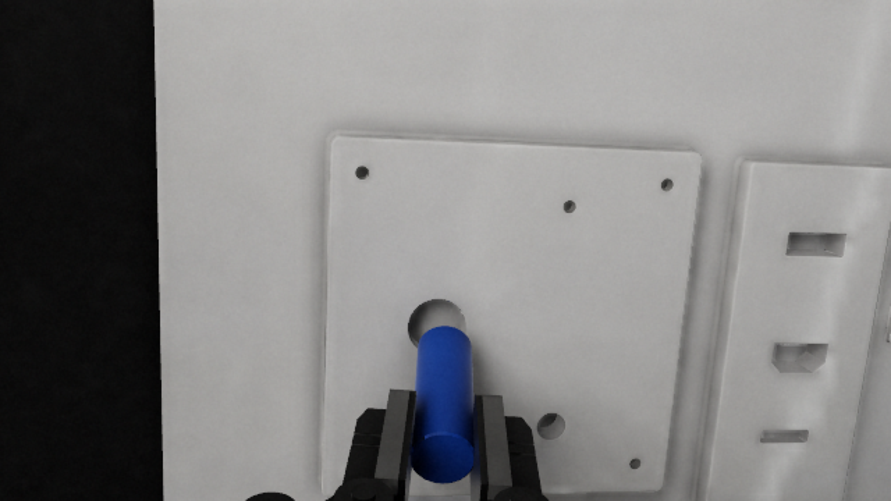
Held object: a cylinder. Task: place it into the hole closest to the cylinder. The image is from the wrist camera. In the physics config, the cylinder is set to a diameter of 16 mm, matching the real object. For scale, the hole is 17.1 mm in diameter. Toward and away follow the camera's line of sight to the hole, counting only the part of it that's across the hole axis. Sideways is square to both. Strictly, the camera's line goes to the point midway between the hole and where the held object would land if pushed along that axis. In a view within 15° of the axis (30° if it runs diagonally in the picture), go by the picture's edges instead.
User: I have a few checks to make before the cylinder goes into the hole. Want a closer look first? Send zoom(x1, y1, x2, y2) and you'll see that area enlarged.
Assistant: zoom(310, 250, 540, 480)
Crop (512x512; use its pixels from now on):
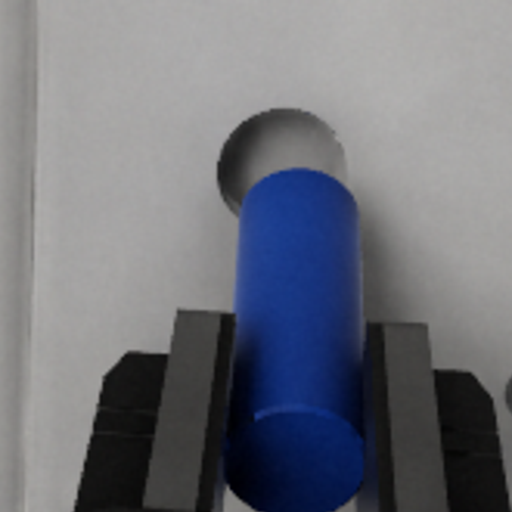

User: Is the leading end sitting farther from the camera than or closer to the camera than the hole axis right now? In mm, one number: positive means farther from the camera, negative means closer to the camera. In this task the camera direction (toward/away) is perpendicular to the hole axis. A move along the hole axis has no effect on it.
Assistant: +6.1

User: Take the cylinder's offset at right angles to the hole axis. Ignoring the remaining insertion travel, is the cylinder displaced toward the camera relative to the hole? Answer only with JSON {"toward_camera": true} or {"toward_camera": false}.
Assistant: {"toward_camera": false}

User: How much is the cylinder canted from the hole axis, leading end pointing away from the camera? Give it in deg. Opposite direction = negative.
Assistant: -9.7

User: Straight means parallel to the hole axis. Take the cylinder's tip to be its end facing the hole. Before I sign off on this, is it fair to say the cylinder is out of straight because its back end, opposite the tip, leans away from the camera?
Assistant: Yes

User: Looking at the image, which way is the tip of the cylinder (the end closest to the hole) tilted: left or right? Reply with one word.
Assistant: right

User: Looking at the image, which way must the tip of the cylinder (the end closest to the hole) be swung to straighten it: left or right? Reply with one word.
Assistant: left

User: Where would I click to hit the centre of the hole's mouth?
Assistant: [282, 171]

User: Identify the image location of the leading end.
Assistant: [299, 218]

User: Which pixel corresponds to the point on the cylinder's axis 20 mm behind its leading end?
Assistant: [297, 307]

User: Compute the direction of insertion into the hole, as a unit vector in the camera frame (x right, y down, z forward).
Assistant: [-0.14, -0.22, 0.97]

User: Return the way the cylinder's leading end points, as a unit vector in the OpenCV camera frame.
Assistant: [0.01, -0.44, 0.90]

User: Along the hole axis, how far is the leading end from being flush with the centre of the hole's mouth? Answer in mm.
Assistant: 2.5 mm

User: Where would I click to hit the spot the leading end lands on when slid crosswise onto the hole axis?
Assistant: [284, 177]

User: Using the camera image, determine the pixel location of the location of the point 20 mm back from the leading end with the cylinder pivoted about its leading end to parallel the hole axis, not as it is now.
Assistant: [322, 272]

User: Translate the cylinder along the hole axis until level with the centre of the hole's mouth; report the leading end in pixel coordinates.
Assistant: [296, 211]

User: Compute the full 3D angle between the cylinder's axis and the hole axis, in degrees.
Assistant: 15.9
